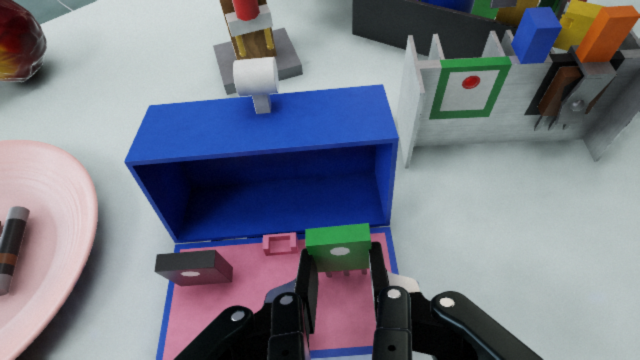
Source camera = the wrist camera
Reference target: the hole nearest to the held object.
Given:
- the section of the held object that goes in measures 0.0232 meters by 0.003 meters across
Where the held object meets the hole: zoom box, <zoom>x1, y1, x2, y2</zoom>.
<zoom>300, 230, 400, 330</zoom>
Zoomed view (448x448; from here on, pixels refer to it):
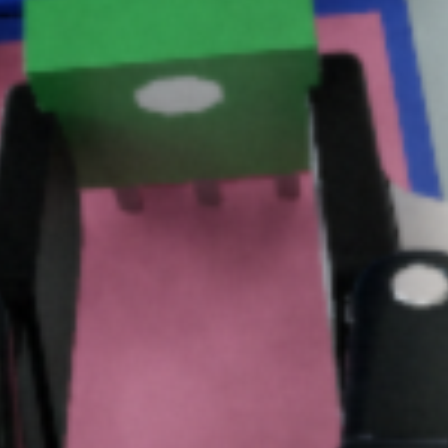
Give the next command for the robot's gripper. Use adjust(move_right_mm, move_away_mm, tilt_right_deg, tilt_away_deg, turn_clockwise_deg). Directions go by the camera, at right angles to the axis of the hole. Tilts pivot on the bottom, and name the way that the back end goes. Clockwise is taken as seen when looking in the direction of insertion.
adjust(3.2, 5.7, 5, 0, -2)
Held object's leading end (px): [212, 204]
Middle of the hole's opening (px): [237, 166]
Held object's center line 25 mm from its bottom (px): [194, 129]
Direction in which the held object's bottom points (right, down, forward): [0.15, 0.56, 0.82]
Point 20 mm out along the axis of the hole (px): [238, 106]
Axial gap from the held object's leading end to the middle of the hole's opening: 1 mm
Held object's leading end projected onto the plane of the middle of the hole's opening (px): [212, 208]
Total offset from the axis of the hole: 6 mm
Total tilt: 5 degrees
